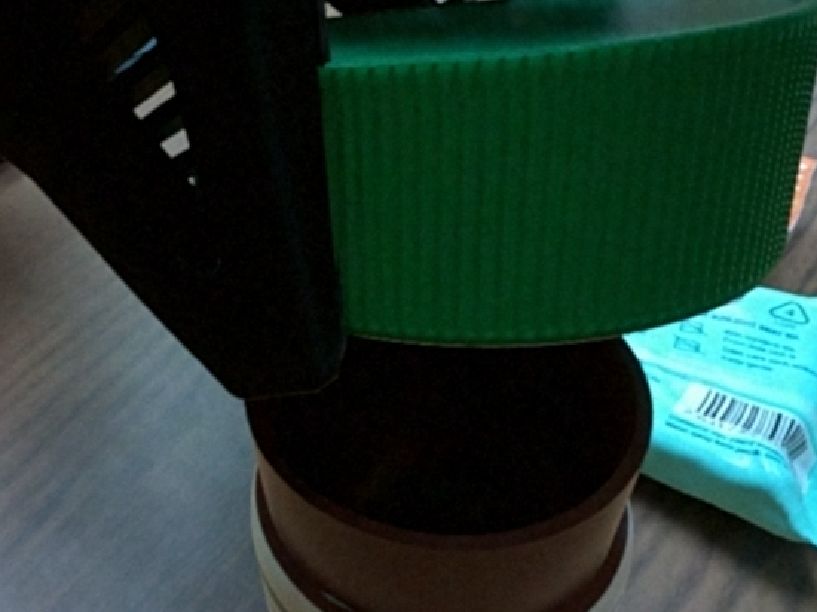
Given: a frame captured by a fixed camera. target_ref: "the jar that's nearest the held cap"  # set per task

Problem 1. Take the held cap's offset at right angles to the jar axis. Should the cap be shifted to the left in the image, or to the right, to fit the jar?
It should be shifted to the left.

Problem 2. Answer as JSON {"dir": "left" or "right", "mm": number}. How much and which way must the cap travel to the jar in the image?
{"dir": "left", "mm": 2.5}

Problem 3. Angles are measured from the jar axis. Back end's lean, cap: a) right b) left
b

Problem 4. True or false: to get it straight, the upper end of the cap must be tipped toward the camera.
True

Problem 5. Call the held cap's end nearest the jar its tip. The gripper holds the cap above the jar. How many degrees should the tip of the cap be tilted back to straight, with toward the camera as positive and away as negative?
-14°

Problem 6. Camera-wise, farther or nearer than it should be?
Farther

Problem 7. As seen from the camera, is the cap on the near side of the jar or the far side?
far
